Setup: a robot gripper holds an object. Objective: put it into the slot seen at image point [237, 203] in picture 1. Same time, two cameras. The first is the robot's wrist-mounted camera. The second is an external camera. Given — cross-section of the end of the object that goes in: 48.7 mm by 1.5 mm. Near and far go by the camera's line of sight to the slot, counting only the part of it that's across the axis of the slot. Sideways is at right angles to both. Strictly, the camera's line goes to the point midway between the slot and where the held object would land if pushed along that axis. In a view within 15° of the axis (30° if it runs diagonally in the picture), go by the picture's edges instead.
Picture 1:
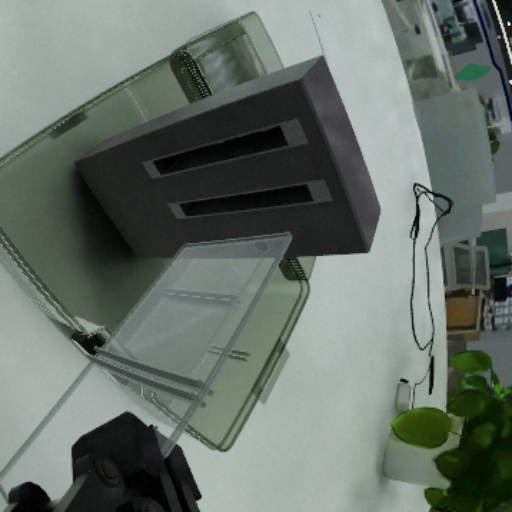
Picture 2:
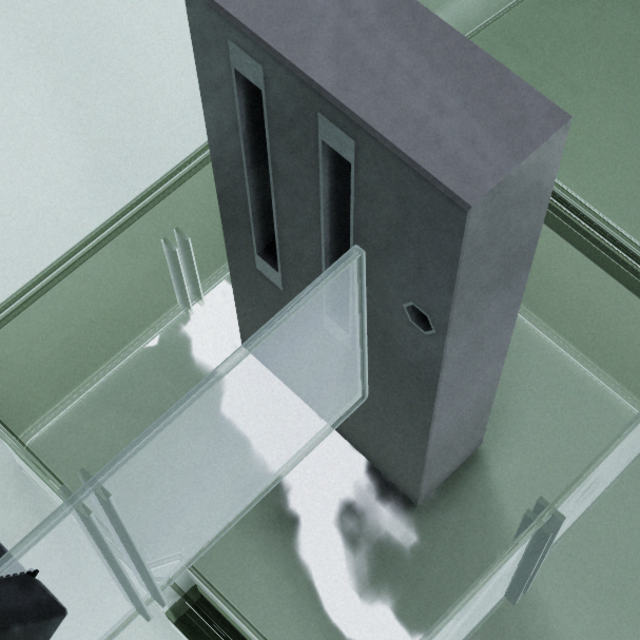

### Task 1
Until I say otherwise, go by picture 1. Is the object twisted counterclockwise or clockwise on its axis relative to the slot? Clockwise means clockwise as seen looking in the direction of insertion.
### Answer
counterclockwise
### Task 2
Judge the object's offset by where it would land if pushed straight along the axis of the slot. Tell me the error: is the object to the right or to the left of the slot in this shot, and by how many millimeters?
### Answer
To the right, 5.9 millimeters
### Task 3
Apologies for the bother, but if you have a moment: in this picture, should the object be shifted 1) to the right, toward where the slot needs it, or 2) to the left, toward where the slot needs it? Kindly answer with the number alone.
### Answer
2
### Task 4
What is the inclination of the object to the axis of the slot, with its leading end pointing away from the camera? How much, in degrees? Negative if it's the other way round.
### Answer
-0.1
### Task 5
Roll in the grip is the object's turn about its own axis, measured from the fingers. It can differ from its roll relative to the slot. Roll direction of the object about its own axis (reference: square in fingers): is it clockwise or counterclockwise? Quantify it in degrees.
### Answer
clockwise, 0.2 degrees
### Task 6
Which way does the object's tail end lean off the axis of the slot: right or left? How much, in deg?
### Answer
right, 1.1 degrees
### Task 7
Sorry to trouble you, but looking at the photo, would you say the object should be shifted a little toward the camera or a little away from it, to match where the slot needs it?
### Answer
toward
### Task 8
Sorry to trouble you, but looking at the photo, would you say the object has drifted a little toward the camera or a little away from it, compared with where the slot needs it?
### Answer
away
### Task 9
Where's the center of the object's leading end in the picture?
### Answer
(231, 240)
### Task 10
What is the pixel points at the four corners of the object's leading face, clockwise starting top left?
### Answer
(183, 244), (291, 231), (293, 235), (185, 247)
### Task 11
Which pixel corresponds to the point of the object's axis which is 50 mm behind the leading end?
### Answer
(148, 361)
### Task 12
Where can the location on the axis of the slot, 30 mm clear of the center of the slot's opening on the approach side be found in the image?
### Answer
(188, 267)
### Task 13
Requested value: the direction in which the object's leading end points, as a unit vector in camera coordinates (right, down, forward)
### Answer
[0.45, -0.54, 0.71]
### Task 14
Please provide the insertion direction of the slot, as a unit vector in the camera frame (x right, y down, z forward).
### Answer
[0.46, -0.53, 0.71]
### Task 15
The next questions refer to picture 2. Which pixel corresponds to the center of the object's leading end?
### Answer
(363, 328)
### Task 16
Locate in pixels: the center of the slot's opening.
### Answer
(336, 248)
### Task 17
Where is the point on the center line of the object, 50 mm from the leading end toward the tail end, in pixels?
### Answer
(140, 533)
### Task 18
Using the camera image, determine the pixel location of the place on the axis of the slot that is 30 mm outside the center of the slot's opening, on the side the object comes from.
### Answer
(203, 362)
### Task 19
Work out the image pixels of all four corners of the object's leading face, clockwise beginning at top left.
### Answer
(357, 241), (365, 247), (368, 397), (362, 392)
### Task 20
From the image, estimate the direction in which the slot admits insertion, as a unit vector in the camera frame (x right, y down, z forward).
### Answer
[0.70, -0.65, 0.31]
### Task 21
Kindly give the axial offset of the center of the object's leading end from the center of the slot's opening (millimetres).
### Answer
5.3 mm
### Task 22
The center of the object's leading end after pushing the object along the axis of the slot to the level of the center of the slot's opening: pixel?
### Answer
(385, 308)
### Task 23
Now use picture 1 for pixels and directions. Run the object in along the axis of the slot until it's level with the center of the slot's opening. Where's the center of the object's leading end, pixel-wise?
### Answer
(238, 231)
